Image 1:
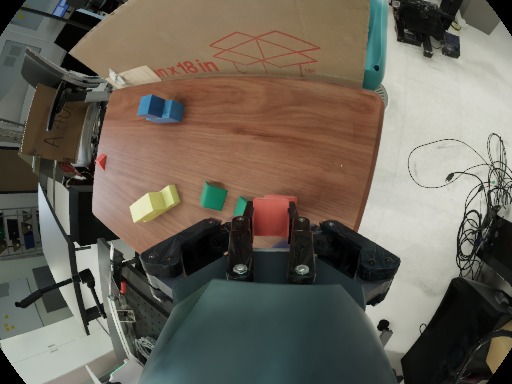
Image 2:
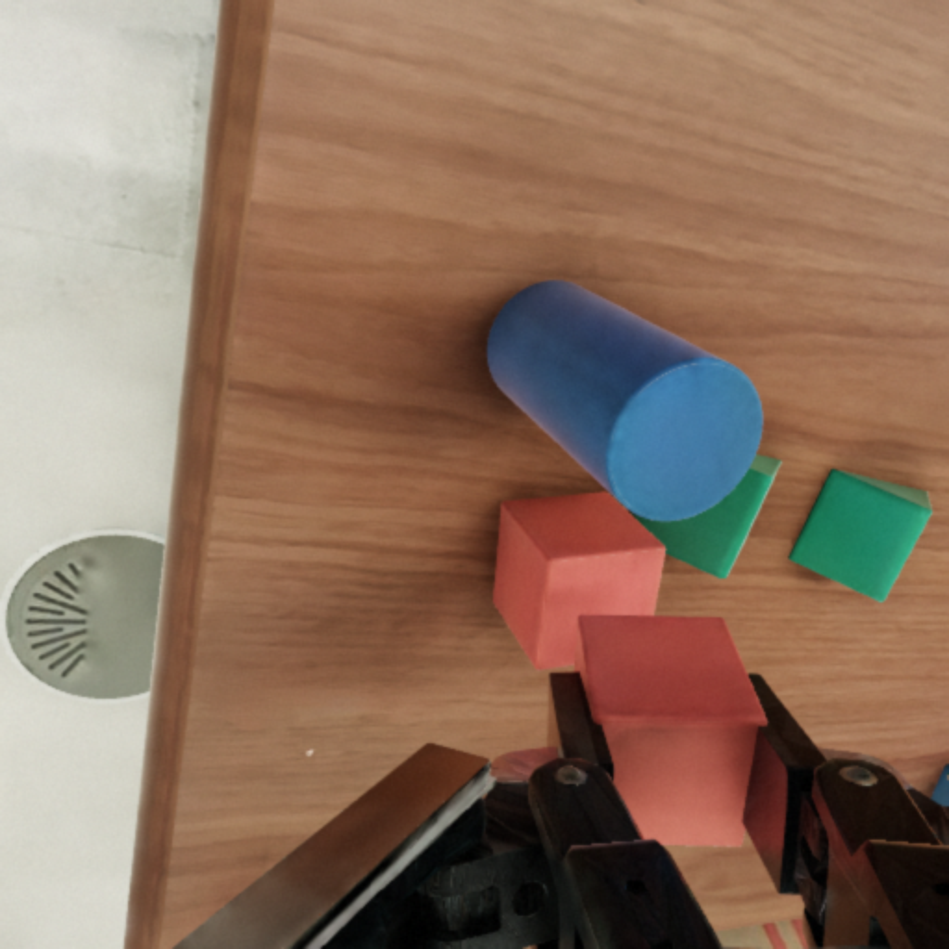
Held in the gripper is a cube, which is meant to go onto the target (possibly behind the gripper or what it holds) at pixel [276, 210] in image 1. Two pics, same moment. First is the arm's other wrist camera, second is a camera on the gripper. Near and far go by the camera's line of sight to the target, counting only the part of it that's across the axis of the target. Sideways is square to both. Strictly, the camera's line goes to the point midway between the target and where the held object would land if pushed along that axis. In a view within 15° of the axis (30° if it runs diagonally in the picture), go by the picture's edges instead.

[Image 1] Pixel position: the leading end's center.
(270, 213)

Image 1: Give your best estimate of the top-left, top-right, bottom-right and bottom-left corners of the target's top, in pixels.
(264, 195), (291, 198), (288, 227), (261, 222)

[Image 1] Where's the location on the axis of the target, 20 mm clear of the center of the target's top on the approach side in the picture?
(269, 213)

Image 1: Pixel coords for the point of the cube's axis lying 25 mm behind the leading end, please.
(271, 217)

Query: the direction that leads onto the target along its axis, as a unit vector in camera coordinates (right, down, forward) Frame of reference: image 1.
[0.39, -0.03, 0.92]

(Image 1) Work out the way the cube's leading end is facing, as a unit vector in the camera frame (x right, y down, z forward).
[0.06, -0.03, 1.00]

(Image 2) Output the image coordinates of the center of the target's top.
(601, 610)

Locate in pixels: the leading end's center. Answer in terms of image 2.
(643, 674)

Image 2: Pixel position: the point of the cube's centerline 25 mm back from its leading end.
(666, 766)

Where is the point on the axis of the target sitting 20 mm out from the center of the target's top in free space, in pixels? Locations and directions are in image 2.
(644, 662)

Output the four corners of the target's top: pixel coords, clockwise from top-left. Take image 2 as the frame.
(548, 559), (668, 546), (649, 655), (535, 673)

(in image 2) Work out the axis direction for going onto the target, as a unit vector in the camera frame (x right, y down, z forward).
[-0.32, -0.41, 0.86]

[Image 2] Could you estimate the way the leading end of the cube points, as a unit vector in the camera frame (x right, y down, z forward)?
[0.02, -0.43, 0.90]

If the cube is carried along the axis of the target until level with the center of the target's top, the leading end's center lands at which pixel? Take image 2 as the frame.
(593, 612)

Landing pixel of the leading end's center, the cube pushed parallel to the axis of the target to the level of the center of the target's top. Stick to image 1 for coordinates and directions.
(277, 210)

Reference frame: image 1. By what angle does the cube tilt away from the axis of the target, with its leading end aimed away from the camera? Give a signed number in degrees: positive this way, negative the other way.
18

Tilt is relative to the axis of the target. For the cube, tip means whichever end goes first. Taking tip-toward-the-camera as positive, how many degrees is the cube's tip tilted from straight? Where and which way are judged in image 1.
-18 degrees

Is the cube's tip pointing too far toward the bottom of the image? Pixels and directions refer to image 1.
No

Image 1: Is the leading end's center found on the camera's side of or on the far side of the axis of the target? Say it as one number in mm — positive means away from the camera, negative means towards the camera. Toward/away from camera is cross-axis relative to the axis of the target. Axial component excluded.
-1.8

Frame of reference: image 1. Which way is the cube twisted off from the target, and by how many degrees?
Counterclockwise, 3°

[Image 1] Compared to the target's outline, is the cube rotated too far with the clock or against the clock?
against
